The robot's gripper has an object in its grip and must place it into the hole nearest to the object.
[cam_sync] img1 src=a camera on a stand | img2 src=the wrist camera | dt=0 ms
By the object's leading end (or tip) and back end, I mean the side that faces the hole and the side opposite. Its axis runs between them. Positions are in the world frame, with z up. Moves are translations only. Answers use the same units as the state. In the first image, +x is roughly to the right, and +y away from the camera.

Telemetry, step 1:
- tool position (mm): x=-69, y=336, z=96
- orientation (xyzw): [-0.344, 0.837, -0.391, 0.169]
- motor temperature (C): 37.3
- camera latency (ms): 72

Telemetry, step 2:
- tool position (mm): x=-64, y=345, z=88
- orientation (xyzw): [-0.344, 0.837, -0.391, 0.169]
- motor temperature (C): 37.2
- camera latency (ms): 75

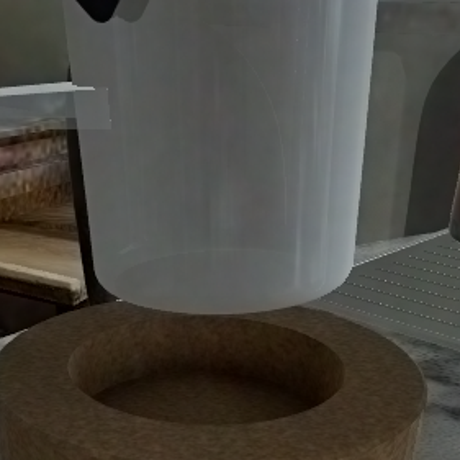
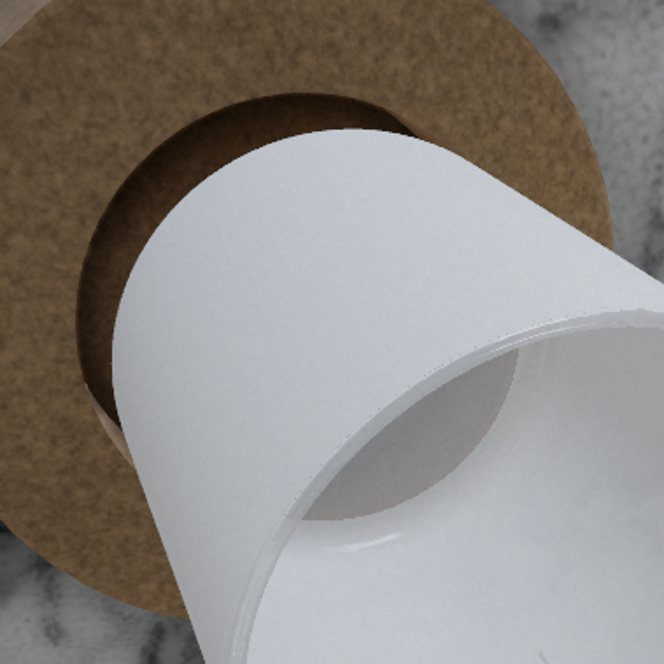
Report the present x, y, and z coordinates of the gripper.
x=-64, y=345, z=88
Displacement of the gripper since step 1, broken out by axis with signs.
x=5, y=9, z=-8
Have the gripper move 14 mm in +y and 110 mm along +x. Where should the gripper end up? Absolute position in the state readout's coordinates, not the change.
x=46, y=359, z=88
